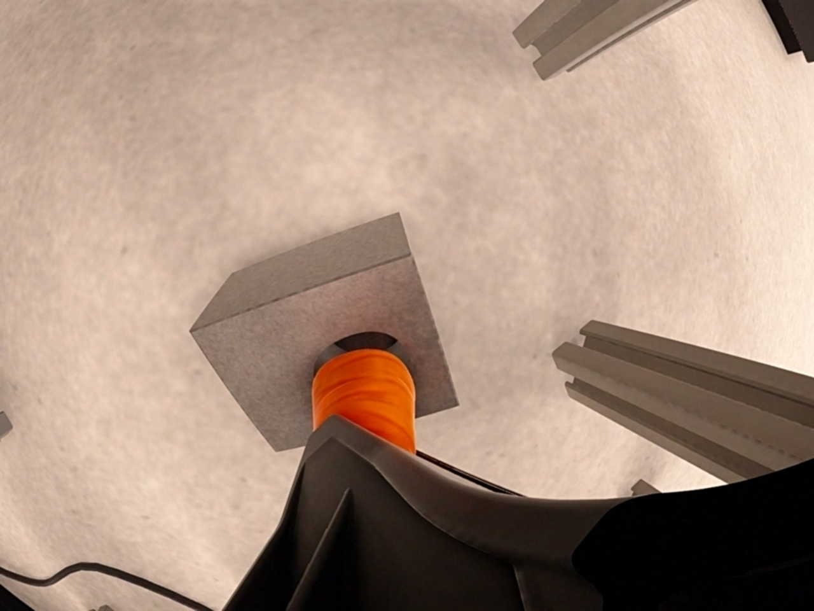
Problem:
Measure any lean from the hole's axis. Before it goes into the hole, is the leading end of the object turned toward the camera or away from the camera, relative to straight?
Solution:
toward
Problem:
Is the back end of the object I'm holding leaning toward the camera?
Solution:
No.
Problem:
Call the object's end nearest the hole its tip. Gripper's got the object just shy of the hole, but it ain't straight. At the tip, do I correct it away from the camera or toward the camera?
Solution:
Away
